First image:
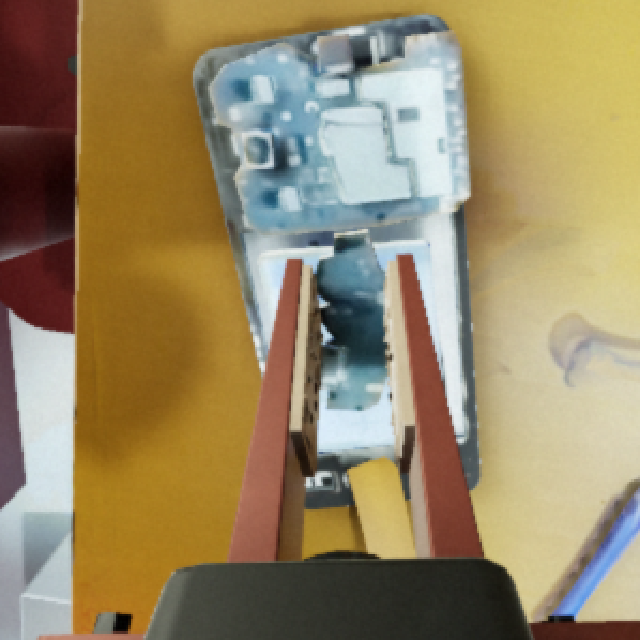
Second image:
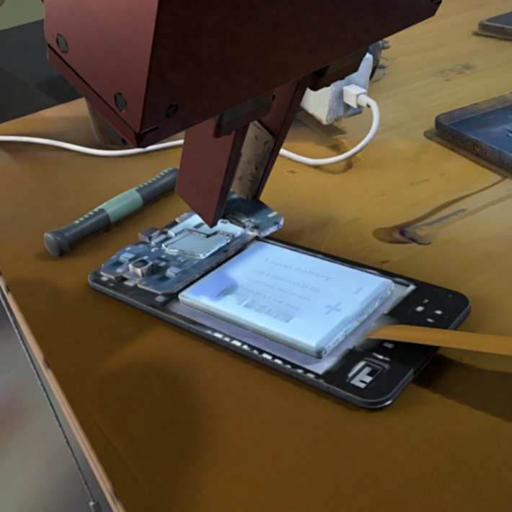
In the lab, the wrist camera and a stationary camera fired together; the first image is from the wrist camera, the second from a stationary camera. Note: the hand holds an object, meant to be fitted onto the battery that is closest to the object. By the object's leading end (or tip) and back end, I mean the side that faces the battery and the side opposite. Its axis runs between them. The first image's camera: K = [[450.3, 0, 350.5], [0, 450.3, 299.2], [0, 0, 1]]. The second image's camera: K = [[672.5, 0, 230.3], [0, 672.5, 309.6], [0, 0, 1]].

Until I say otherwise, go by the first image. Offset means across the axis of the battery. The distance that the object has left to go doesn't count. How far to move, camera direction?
22.8 mm away from the camera.
